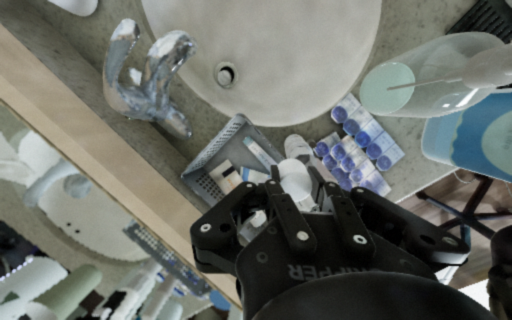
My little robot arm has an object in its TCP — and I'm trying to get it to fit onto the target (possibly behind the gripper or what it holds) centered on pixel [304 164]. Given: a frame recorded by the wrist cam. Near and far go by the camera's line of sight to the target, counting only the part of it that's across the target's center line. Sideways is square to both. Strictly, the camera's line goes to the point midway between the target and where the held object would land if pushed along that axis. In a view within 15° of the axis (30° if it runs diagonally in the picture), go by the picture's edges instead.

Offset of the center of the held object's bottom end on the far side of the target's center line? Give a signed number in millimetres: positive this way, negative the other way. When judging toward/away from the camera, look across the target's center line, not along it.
2

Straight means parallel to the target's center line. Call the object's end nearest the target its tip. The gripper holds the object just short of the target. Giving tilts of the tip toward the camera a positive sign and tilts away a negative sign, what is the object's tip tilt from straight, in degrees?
+5°

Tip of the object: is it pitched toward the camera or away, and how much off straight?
Toward, 5°

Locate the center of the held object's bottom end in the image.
(290, 172)

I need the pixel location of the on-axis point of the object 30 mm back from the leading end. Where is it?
(294, 185)

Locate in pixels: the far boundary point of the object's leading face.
(294, 184)

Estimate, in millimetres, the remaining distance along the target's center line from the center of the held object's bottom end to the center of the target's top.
Unclear at this size: about 0 to 11 mm. A closer look would settle it.

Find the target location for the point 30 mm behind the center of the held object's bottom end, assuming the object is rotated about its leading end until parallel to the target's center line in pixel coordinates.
(292, 183)

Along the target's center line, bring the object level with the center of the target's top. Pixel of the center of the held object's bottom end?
(289, 170)
